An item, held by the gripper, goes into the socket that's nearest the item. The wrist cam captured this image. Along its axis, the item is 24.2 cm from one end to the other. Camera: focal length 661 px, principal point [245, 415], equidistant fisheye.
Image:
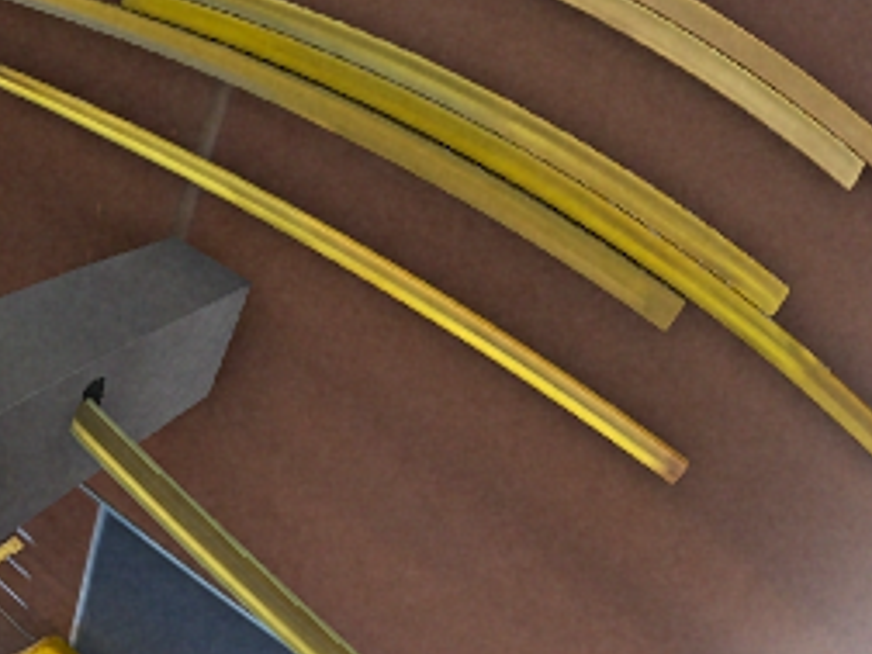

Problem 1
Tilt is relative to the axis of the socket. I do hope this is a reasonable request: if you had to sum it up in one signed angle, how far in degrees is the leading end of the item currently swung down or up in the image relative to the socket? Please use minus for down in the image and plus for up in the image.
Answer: +7°
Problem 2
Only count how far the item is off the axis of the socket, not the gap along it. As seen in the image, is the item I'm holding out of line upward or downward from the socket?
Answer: downward
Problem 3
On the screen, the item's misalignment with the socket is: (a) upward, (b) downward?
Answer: (b) downward
